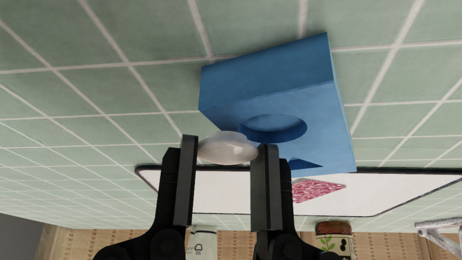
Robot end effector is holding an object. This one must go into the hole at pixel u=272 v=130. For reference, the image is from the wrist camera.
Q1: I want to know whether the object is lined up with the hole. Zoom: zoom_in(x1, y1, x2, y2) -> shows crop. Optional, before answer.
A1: zoom_in(110, 10, 360, 260)
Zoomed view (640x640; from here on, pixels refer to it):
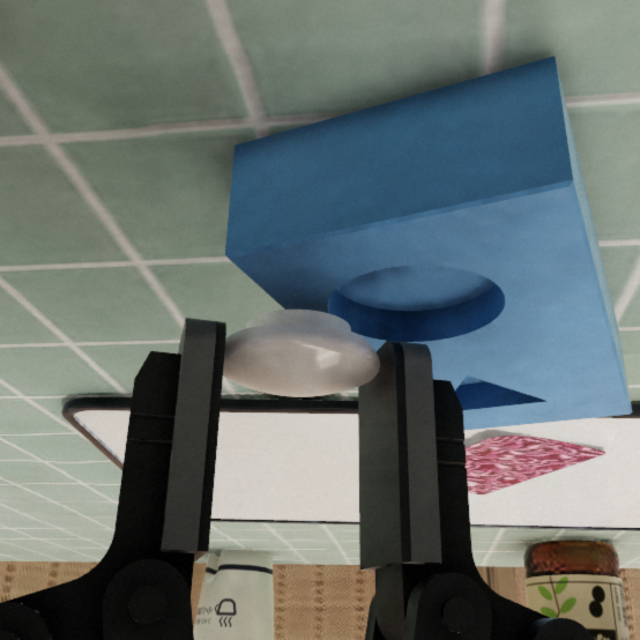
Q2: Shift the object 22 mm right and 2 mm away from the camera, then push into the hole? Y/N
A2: No. Swing the object's rear end 3° toward the camera, pivoting on its leading end. Then make that move, and guide it straight in.
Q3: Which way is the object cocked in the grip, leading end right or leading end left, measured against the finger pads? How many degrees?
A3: 0°
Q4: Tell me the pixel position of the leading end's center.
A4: (298, 328)
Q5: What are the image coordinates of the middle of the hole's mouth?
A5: (415, 307)
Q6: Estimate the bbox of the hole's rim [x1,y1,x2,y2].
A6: [328, 265, 505, 341]
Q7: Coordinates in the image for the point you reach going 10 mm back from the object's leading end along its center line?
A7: (297, 381)
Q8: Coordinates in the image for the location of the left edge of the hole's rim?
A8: (327, 307)
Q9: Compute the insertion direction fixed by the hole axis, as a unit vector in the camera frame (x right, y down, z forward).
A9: [0.03, -0.90, 0.43]
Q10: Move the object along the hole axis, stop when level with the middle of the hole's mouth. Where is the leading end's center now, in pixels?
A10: (299, 302)
